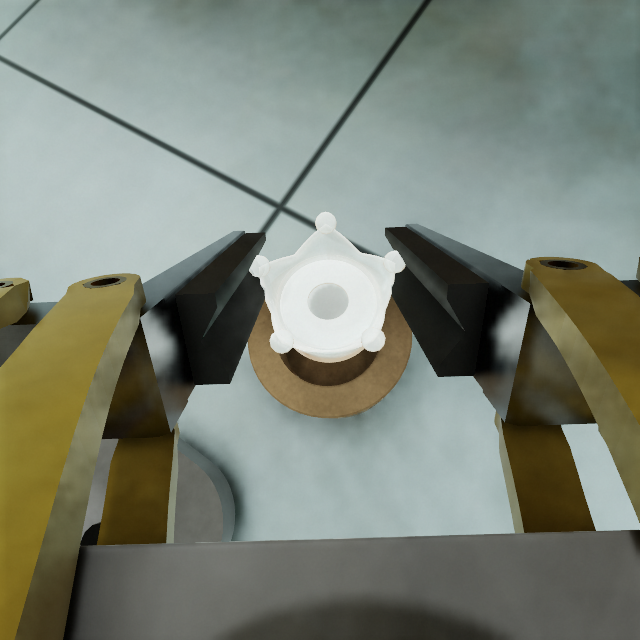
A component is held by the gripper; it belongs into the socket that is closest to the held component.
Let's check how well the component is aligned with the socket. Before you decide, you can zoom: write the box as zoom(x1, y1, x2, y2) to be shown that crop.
zoom(190, 230, 410, 450)
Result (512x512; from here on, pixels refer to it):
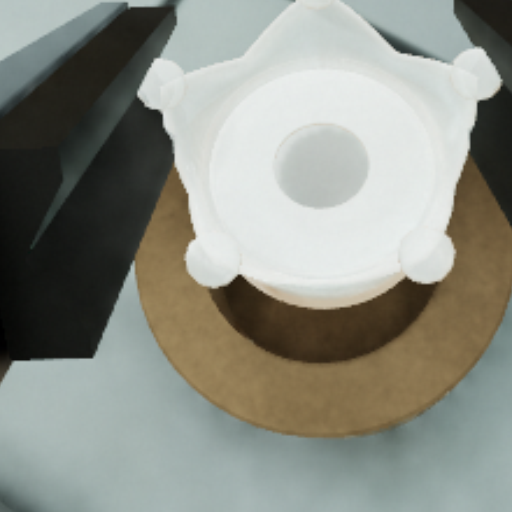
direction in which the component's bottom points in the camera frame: [0.06, 0.35, 0.93]
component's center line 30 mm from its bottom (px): (317, 120)

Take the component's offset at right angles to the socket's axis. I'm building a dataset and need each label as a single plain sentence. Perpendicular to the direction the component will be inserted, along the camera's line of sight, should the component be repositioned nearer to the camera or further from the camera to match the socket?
It should be repositioned nearer to the camera.

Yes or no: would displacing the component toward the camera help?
Yes
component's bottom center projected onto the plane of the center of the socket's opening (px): (328, 214)
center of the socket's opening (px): (320, 237)

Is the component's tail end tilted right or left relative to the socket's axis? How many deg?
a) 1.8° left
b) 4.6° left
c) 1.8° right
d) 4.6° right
d

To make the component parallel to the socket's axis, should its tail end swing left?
yes
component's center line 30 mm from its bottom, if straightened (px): (304, 138)
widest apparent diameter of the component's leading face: 223 px
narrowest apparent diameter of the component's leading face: 206 px

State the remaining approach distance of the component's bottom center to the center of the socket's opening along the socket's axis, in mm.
Unclear when looking along the axis: about 3 to 19 mm. A side view would help.
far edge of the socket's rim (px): (282, 129)

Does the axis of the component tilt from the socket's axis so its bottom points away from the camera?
no

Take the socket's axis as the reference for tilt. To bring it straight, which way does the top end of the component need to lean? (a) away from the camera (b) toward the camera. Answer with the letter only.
b
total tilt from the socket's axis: 5.8°
